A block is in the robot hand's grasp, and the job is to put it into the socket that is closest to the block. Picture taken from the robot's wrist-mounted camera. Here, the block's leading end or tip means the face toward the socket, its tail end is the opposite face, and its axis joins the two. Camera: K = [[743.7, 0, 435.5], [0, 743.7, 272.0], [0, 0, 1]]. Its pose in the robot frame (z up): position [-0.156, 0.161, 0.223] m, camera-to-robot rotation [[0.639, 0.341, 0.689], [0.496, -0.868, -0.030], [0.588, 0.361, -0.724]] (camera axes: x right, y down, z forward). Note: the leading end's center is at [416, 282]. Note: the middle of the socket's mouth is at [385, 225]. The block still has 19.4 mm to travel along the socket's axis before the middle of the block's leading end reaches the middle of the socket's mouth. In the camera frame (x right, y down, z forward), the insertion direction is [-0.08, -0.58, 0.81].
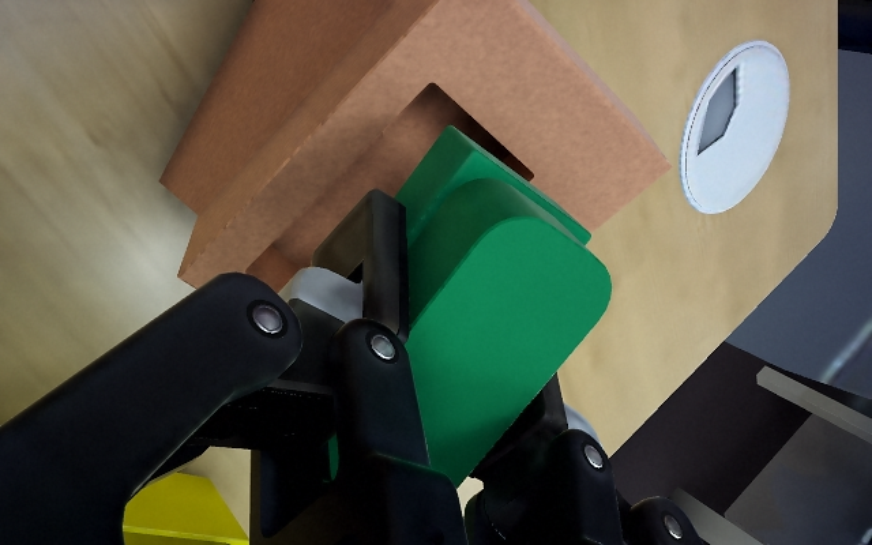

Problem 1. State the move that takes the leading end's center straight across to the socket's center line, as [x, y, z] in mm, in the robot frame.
[-5.8, -1.2, -2.7]

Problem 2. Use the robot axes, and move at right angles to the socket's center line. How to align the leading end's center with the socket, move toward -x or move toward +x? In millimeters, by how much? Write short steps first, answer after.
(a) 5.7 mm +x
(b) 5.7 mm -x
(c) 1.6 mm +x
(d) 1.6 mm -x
Move to the right ≈ -5.8 mm, along [0.64, 0.56, 0.53]
Move away from the viewer ≈ -2.9 mm, along [0.70, -0.71, -0.11]
x: -5.8 × 0.64 + -2.9 × 0.7 = -5.7 mm
So: b

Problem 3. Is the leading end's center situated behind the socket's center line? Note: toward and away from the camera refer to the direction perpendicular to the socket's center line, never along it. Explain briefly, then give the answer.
Leading end at [416, 282], socket at [385, 225]
Gap along the axis ≈ 19.4 mm
Pushed straight in, it lands at [411, 234]
Its miss has a component of 10.6 px away from the viewer
Scale that way ≈ 3.6 px/mm
Offset = 10.6 / 3.6 = 2.9 mm
So: yes

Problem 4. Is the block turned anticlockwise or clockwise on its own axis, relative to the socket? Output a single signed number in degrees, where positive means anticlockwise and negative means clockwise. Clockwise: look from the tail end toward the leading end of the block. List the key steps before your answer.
Across its leading end, its midline runs from [333, 390] to [505, 165]
Matched to the socket, that would run from [323, 384] to [515, 172]
So it's rolled about 5° anticlockwise
So: 5

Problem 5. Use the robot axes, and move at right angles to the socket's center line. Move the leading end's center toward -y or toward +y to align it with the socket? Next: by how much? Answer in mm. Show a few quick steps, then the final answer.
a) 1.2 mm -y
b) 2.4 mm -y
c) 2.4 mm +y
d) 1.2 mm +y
Move to the right ≈ -5.8 mm, along [0.64, 0.56, 0.53]
Move away from the viewer ≈ -2.9 mm, along [0.70, -0.71, -0.11]
y: -5.8 × 0.56 + -2.9 × -0.71 = -1.2 mm
So: a

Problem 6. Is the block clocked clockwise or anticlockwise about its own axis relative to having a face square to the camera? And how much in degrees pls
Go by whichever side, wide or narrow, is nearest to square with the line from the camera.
anticlockwise, 30°

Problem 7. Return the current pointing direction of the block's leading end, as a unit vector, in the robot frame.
[0.32, 0.22, -0.92]

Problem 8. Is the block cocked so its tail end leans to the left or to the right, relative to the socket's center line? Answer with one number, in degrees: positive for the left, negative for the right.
-9

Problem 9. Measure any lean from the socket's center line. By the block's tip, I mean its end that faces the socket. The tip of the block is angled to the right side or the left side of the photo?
It is angled to the left side.

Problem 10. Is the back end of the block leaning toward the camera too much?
Yes

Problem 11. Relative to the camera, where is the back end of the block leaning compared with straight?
Toward the camera

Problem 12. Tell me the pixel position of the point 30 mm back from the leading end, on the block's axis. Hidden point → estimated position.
[449, 353]

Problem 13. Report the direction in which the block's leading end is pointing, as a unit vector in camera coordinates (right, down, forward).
[-0.22, -0.41, 0.88]

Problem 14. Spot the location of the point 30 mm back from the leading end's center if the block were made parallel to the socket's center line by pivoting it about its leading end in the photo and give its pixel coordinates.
[425, 379]

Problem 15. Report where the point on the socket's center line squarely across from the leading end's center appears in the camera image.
[388, 273]
